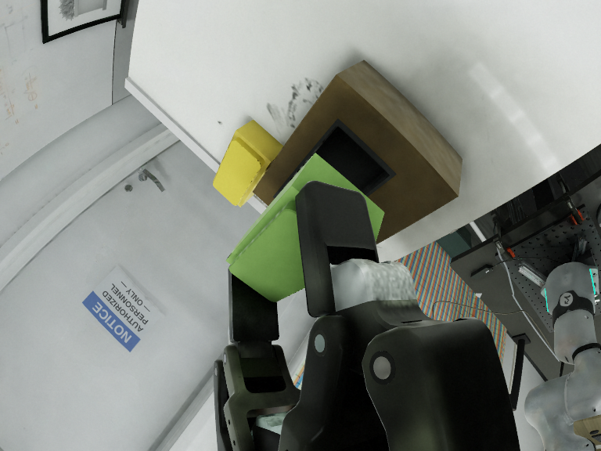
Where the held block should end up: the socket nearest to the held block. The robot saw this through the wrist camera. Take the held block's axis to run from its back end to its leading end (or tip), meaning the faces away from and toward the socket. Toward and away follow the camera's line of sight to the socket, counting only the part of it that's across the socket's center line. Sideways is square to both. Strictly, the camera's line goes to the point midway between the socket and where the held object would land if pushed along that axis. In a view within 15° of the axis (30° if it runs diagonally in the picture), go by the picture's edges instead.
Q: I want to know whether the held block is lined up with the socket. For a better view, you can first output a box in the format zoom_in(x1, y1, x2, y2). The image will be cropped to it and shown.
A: zoom_in(210, 50, 480, 320)
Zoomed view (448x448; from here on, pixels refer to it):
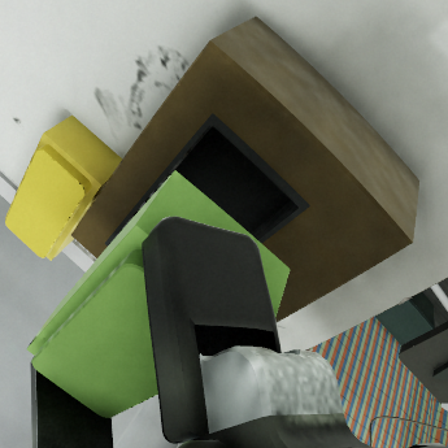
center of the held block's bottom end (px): (155, 288)
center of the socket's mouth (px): (192, 226)
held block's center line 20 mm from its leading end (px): (121, 347)
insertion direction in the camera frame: [0.48, -0.62, 0.61]
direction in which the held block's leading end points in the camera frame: [0.39, -0.67, 0.64]
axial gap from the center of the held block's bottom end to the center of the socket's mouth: 34.6 mm
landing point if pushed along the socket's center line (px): (211, 216)
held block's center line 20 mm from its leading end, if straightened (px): (113, 343)

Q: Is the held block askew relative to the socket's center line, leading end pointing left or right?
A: left

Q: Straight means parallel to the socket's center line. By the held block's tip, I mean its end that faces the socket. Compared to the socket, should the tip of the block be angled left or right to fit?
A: Right.

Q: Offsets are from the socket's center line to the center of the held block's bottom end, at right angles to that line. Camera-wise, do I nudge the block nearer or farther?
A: farther

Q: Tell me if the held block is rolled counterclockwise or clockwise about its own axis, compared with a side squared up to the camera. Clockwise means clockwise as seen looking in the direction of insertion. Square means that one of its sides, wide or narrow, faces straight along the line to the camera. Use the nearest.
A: clockwise
